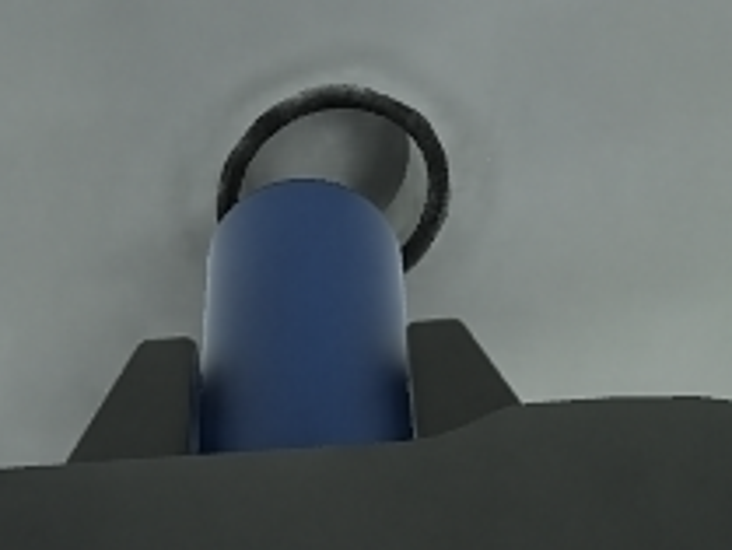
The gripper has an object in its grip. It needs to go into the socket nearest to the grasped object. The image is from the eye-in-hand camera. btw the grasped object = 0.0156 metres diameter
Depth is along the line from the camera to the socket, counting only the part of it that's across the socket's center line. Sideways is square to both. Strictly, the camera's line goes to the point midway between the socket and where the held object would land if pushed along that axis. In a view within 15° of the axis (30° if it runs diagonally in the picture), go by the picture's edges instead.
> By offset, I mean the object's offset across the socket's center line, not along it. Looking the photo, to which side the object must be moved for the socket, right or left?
Right
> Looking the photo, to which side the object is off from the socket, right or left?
Left
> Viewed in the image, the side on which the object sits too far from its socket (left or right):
Left
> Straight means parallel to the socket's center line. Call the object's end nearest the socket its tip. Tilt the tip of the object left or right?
Left
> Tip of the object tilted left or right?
Right
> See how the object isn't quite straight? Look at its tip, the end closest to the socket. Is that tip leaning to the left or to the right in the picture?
Right
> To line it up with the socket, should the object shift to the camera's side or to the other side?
the other side
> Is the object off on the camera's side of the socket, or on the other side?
the camera's side
